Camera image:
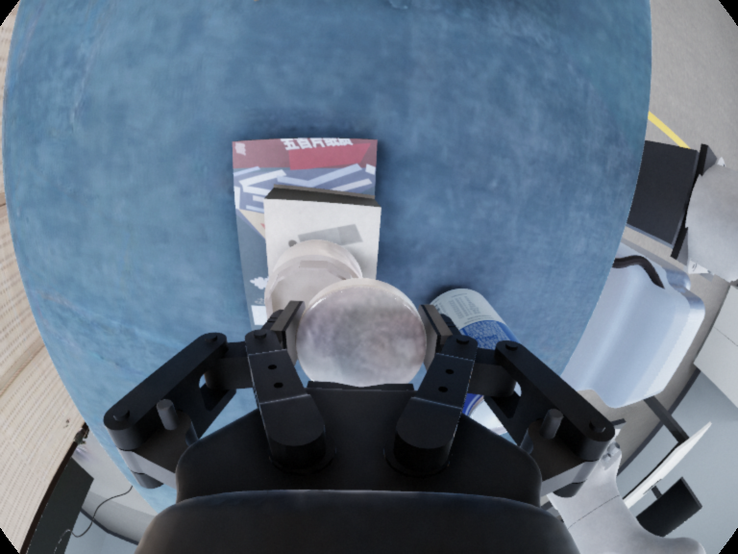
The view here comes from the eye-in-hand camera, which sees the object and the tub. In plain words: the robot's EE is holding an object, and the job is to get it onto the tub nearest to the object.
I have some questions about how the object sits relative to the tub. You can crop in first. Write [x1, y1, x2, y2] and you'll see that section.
[240, 160, 560, 480]
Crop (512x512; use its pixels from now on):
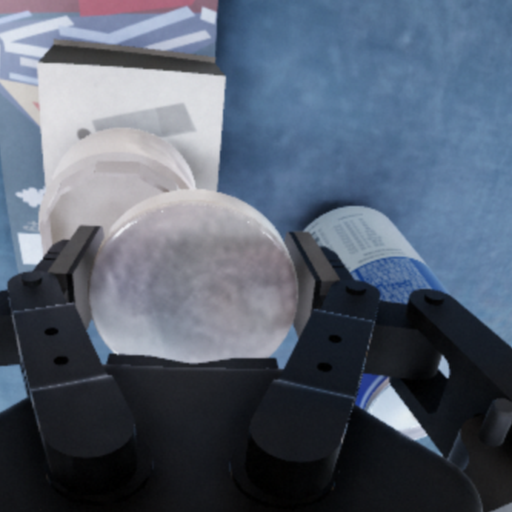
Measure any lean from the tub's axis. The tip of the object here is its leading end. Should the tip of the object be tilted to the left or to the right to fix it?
The tip should be tilted to the left.
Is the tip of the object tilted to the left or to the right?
The tip is tilted to the right.
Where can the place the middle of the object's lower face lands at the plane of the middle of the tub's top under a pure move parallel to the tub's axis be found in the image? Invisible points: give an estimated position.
[189, 249]
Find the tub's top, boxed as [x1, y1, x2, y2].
[38, 172, 196, 306]
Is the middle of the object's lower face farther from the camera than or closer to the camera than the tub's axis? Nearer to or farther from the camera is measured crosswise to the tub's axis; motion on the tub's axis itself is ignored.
Farther
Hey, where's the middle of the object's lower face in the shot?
[193, 283]
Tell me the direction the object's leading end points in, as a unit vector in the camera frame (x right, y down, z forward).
[-0.01, -0.28, 0.96]
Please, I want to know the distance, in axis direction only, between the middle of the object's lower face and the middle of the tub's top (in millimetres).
19
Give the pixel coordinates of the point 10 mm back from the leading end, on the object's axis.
[192, 299]
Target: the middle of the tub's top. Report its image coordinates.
[117, 245]
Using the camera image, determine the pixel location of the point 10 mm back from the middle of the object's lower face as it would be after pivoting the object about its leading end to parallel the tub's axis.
[195, 304]
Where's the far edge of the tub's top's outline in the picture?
[120, 307]
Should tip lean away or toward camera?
toward
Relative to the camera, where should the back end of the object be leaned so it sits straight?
Away from the camera
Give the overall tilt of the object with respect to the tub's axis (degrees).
10
